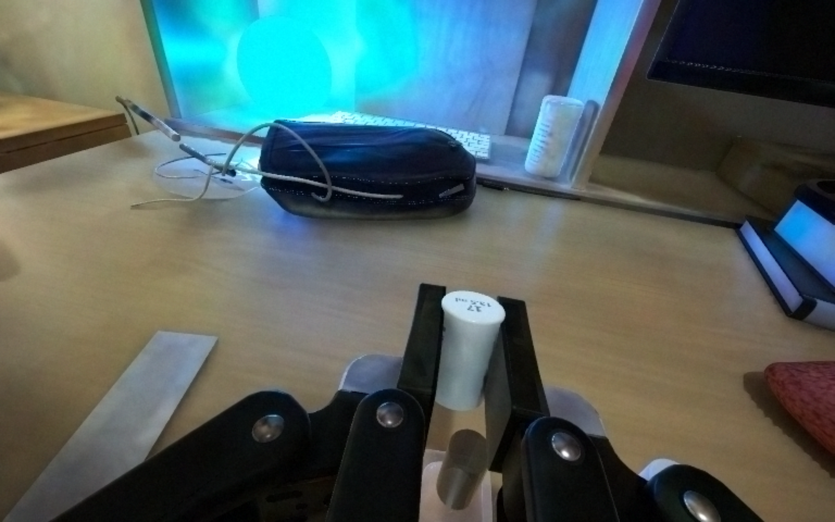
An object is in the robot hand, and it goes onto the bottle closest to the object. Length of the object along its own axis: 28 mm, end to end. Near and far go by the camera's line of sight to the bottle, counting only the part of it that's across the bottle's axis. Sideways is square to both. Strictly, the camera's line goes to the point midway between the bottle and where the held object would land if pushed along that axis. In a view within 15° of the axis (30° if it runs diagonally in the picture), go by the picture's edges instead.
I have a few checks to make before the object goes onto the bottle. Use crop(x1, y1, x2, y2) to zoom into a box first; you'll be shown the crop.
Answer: crop(310, 270, 540, 500)
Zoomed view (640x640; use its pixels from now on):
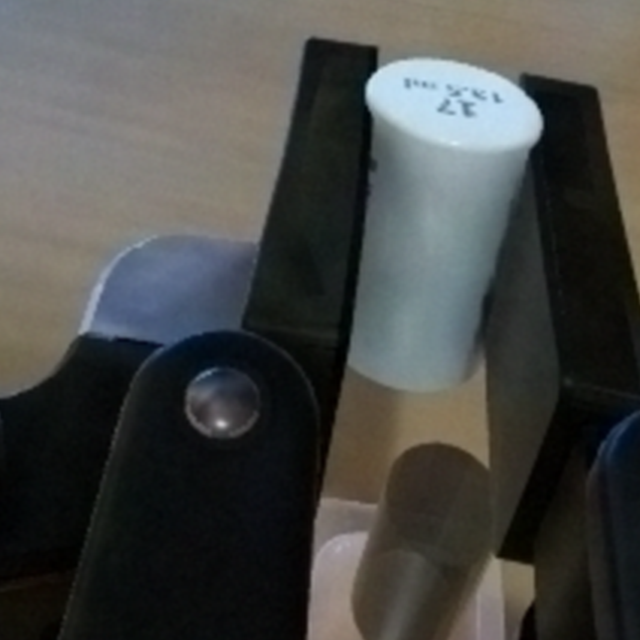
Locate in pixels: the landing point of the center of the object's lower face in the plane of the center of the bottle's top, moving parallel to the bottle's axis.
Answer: [375, 426]
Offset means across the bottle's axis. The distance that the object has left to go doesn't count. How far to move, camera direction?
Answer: 5 mm toward the camera.
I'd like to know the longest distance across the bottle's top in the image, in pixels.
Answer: 133
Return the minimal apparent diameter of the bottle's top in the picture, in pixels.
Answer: 110
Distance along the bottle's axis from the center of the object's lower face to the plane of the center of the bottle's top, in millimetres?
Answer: 18 mm
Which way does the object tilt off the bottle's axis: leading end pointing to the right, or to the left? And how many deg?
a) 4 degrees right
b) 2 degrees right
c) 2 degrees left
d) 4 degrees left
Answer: a
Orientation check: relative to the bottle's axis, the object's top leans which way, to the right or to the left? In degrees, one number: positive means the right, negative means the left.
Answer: -4
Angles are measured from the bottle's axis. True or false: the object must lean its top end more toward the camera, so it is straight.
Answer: True
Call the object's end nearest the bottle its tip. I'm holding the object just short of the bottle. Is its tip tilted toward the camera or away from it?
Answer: Toward the camera.
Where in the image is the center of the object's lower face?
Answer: [403, 329]
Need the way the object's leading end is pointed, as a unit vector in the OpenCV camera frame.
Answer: [-0.14, 0.92, 0.36]
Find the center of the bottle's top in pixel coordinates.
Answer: [445, 500]
